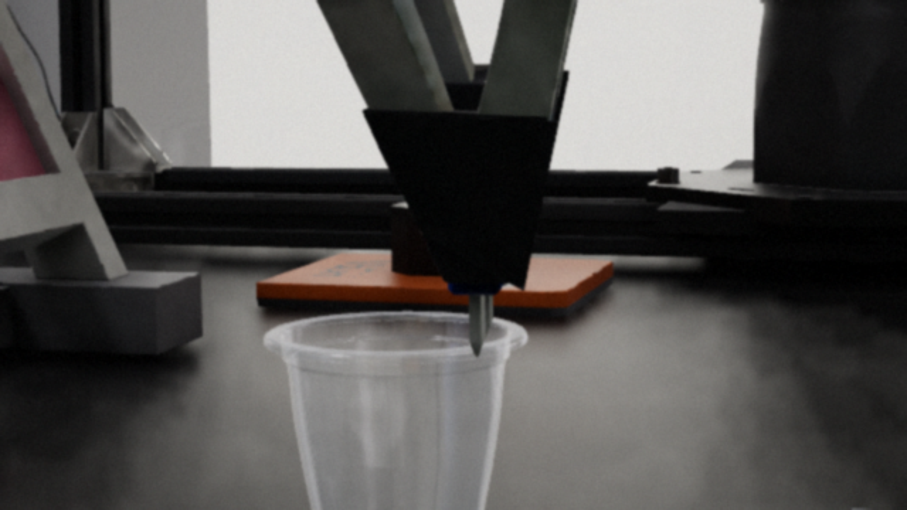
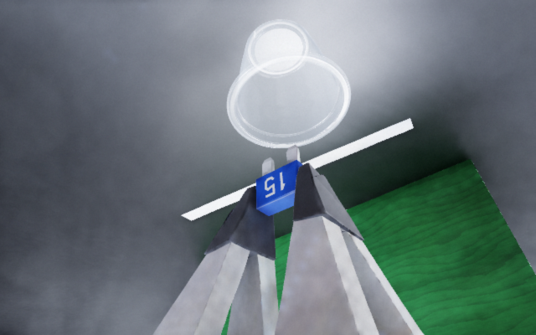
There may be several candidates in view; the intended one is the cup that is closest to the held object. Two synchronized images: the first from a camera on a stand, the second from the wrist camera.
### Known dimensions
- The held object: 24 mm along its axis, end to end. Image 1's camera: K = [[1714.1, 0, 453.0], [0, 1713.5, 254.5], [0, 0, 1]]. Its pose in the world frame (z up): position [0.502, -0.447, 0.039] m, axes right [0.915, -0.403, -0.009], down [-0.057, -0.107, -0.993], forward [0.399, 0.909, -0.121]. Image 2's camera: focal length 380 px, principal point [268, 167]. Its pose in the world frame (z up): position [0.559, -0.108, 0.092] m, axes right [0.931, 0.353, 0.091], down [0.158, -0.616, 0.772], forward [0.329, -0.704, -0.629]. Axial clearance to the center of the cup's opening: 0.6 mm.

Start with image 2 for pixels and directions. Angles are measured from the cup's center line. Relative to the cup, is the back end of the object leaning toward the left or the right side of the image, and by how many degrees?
Toward the left side, 4 degrees

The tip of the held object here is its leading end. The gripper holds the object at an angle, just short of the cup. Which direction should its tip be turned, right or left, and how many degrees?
Left, 4 degrees

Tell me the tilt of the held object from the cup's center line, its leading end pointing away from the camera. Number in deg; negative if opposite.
-2

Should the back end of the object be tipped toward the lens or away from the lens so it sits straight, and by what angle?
Toward the lens, 2°

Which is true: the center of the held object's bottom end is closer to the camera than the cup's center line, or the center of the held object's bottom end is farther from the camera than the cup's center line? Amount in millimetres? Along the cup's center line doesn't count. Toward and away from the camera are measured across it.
farther, 22.1 mm

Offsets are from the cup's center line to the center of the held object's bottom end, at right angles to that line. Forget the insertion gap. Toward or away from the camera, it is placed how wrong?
Too far away from the camera
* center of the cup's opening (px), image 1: [396, 330]
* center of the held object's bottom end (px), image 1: [481, 345]
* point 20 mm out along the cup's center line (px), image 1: [394, 210]
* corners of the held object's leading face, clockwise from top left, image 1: [482, 333], [491, 333], [480, 358], [471, 358]
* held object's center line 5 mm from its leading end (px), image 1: [481, 313]
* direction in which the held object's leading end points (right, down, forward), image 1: [0.02, 0.98, 0.19]
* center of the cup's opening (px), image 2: [289, 107]
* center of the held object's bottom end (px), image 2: [279, 152]
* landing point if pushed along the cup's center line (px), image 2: [279, 151]
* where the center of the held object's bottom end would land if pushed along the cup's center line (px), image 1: [481, 349]

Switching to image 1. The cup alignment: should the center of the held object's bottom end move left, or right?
left

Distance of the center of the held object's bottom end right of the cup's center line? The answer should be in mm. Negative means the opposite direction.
13.7
